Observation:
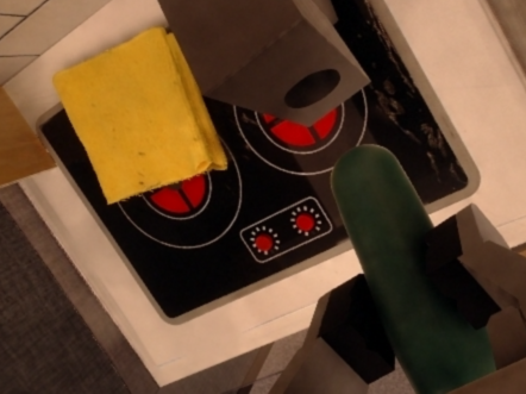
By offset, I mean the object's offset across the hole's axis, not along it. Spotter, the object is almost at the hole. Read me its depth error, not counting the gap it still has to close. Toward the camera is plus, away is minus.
+15 mm

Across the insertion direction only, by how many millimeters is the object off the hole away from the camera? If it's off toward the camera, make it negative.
-15 mm

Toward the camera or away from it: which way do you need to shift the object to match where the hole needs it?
Away

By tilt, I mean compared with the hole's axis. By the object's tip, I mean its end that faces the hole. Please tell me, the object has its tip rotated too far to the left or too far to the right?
Too far to the right.

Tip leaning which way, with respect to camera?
Away from the camera.
